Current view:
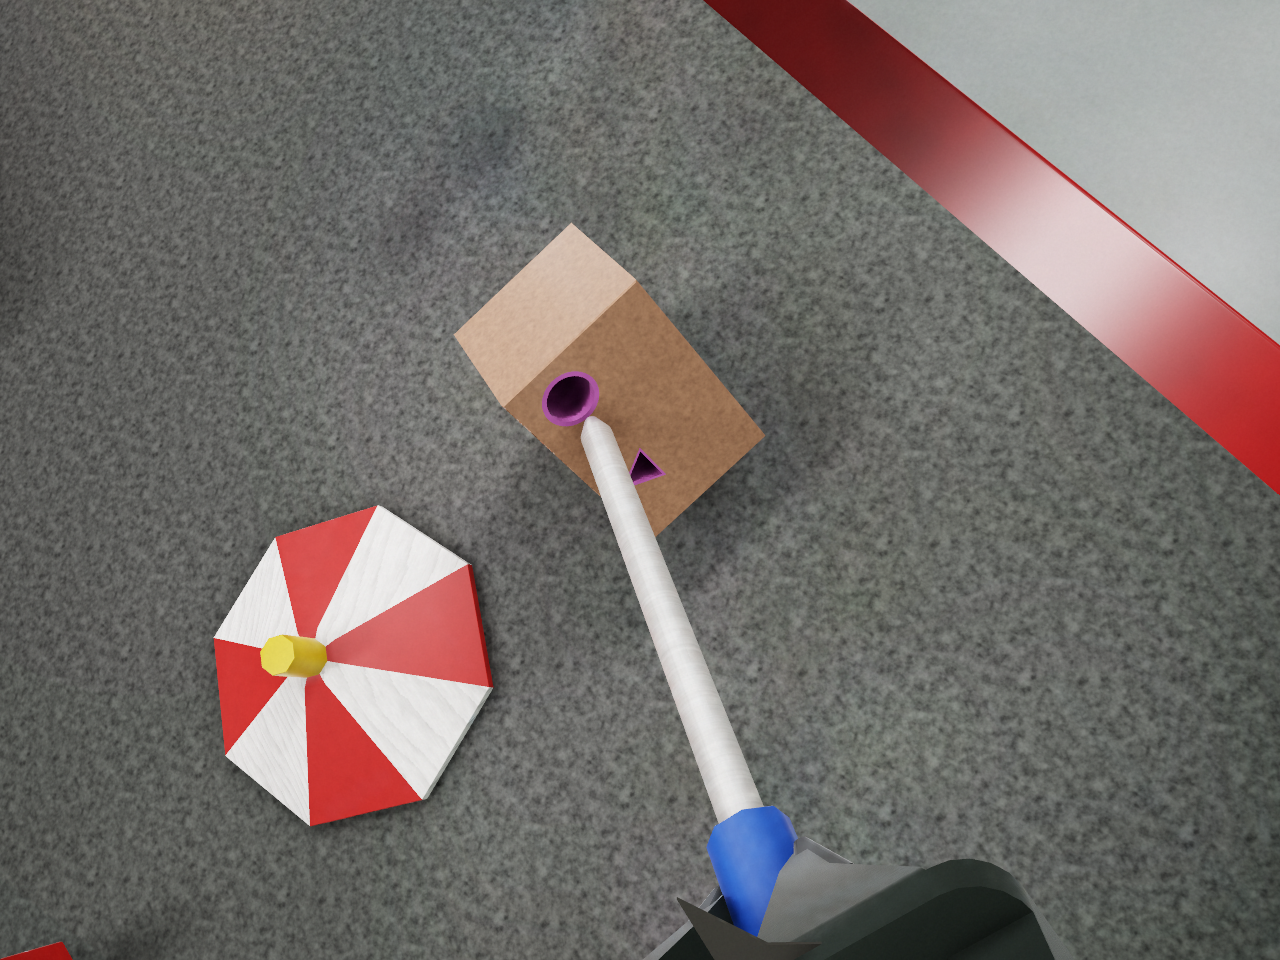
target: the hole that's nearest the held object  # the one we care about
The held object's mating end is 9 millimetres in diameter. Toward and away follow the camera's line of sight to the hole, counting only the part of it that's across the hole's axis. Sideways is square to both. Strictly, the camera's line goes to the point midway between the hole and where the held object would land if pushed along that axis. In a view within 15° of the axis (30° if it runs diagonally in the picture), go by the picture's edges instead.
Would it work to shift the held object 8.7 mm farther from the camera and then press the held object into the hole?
Not yet. That move goes the wrong way. Swing the held object's rear end 11 degrees right, pivoting on its leading end. Move the held object 8.7 mm closer to the camera. Then guide it straight in.

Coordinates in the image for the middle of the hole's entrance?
(570, 399)

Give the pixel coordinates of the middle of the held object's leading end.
(591, 421)

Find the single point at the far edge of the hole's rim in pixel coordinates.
(583, 415)

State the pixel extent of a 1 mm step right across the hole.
3.6

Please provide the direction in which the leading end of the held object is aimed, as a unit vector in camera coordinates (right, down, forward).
[-0.25, -0.61, 0.75]

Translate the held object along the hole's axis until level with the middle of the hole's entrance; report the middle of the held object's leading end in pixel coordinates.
(588, 418)

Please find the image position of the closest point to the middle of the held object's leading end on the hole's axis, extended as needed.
(573, 402)
